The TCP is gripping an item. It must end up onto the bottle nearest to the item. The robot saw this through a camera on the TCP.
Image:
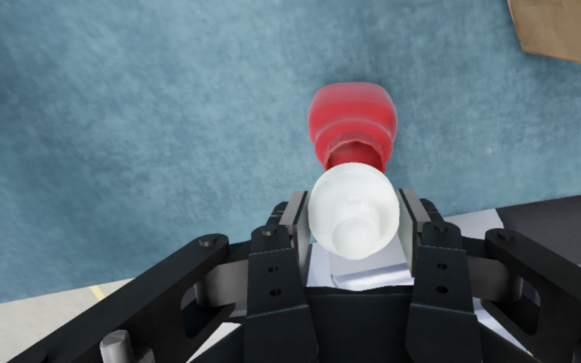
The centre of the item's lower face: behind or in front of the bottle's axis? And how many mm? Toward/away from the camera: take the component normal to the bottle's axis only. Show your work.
Leading end at [353, 203], bottle at [354, 167]
Gap along the axis ≈ 34.2 mm
Pushed straight on, it lands at [351, 171]
Its miss has a component of 3.8 px away from the viewer
Scale that way ≈ 1.55 px/mm
Offset = 3.8 / 1.55 = 2.5 mm
Answer: 2.5 mm behind

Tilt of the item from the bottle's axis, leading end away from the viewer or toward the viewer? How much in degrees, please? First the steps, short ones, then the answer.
If it were straight, the item would be seen about 32° from end-on
It's seen about 22° from end-on
Its tail end leans 32 - 22 = 10° toward the viewer, so its leading end points away from the viewer
Answer: 10 deg away

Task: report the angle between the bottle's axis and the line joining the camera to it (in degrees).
26

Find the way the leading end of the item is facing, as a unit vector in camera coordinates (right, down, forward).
[0.02, -0.23, 0.97]

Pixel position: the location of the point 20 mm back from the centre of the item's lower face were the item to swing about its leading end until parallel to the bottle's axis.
[353, 228]
